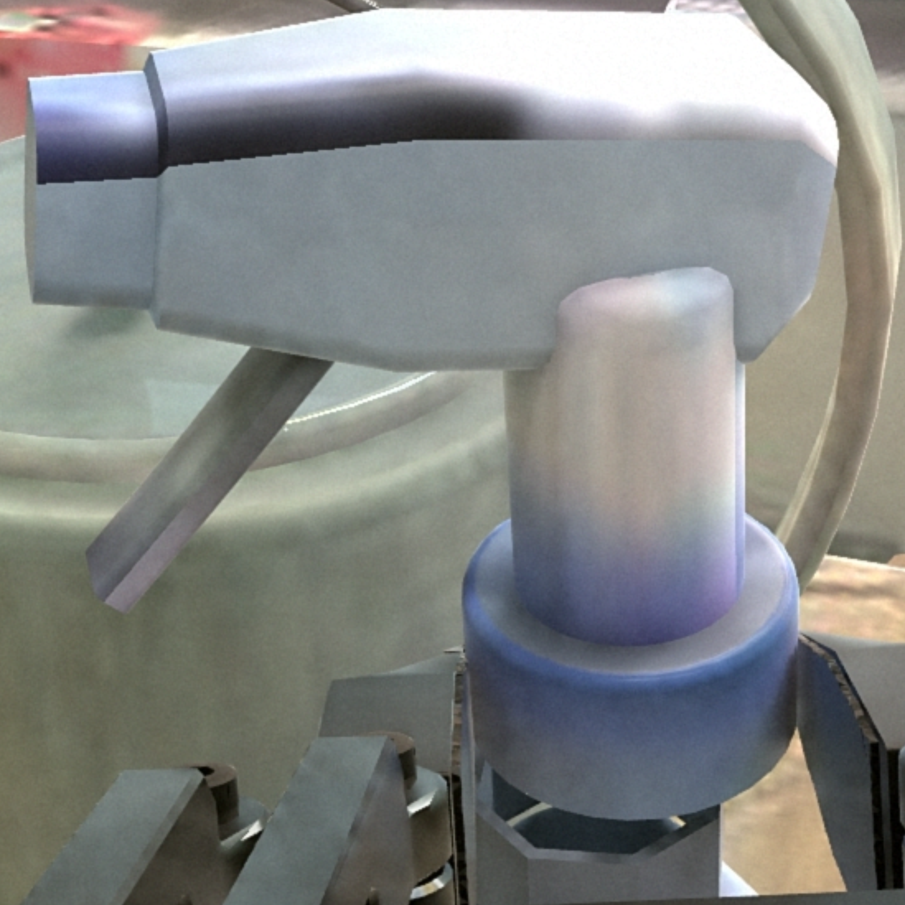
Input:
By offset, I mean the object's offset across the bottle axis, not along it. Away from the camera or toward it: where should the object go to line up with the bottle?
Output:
Toward it

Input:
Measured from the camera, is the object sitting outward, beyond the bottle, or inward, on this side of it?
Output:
Outward

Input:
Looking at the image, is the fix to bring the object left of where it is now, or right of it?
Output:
The fix is to bring it left.

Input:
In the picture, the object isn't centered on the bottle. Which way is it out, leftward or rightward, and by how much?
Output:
Rightward, 3.8 mm
